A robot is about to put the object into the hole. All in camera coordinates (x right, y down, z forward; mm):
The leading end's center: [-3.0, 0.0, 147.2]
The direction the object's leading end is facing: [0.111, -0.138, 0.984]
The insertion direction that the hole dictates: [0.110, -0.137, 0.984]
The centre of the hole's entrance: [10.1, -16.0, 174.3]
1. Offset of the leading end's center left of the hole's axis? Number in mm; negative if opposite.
9.8

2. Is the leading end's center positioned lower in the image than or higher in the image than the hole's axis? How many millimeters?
12.1 mm lower

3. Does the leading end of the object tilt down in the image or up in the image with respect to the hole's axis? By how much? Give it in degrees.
0.1 degrees up
